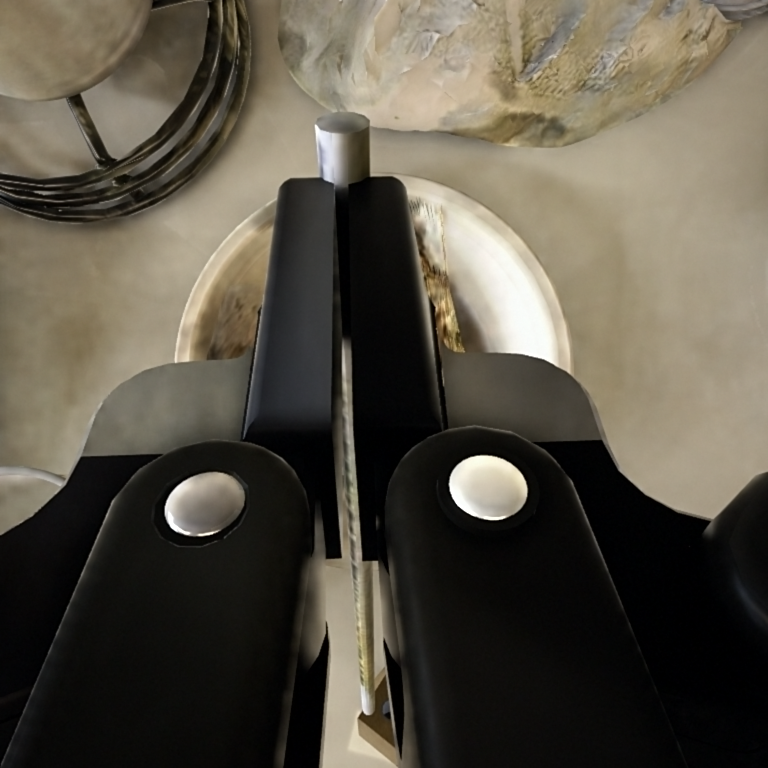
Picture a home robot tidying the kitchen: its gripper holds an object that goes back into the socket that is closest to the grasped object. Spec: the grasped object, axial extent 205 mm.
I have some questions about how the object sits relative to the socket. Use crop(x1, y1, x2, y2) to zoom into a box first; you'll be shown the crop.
crop(310, 630, 430, 750)
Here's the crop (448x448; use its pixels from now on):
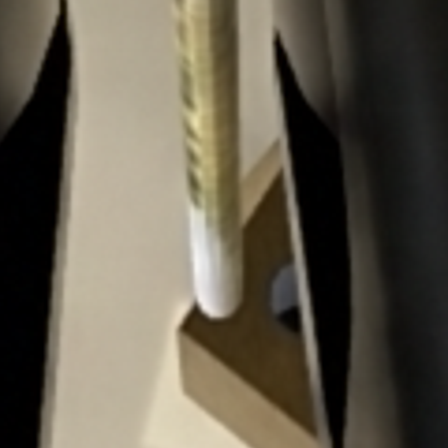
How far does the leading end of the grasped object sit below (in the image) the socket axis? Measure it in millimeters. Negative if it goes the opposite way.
0
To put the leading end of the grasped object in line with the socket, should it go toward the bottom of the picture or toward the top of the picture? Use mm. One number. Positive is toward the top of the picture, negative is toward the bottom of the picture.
0
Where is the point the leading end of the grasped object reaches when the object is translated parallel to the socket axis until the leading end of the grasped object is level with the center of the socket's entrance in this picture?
[219, 302]
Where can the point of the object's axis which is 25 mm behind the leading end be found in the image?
[215, 205]
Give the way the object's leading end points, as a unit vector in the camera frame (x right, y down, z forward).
[-0.01, 0.70, 0.72]
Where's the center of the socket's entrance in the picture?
[303, 297]
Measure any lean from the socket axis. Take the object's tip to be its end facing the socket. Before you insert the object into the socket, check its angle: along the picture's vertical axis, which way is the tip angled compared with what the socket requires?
Down
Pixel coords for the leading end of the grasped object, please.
[219, 292]
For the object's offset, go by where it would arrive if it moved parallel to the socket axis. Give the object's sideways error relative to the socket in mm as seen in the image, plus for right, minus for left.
-8 mm
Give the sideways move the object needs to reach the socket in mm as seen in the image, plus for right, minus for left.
+8 mm
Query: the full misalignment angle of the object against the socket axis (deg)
5
